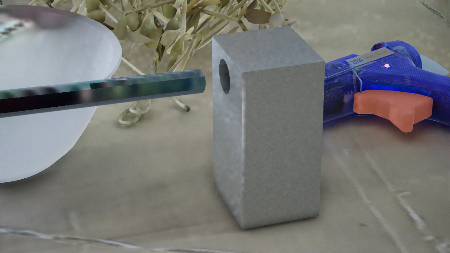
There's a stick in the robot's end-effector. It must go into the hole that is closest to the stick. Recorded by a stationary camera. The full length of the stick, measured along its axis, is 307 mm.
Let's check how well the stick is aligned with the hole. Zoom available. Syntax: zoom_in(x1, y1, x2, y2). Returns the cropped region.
zoom_in(130, 0, 290, 160)
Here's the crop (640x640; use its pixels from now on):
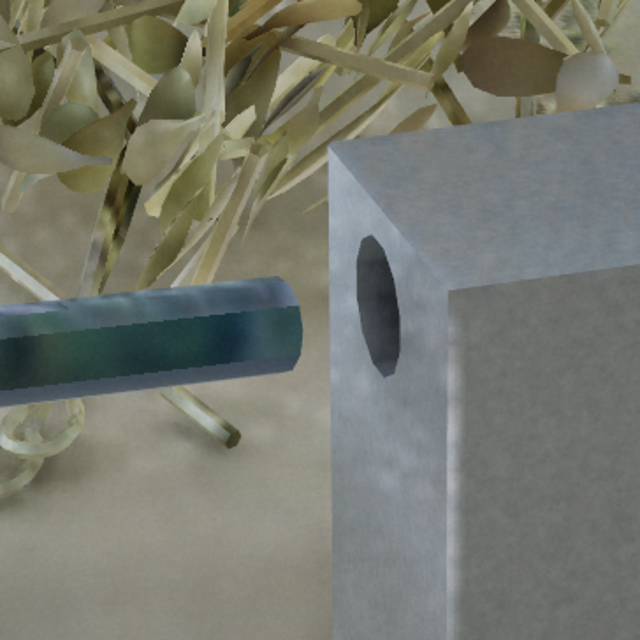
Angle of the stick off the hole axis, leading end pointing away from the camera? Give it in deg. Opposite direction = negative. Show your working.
If it were straight, the stick would be seen about 75° from end-on
It's seen about 62° from end-on
Its rear end leans 75 - 62 = 13° nearer to the camera, so its leading end points further from the camera
Answer: 13
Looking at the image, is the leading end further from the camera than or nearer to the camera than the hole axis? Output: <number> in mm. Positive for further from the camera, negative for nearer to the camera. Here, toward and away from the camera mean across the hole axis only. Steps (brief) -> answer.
Leading end at (279, 324), hole at (377, 306)
Gap along the axis ≈ 9.5 mm
Pushed straight in, it lands at (365, 312)
Its miss has a component of 12.8 px further from the camera
Scale that way ≈ 2.65 px/mm
Offset = 12.8 / 2.65 = 4.8 mm
Answer: 4.8
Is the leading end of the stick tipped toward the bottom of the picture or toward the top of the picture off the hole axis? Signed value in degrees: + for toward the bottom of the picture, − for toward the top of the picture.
1
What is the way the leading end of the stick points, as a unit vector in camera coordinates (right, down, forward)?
[0.87, -0.12, 0.48]
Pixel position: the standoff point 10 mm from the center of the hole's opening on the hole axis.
(286, 318)
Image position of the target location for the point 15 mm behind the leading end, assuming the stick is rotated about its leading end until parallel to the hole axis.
(141, 343)
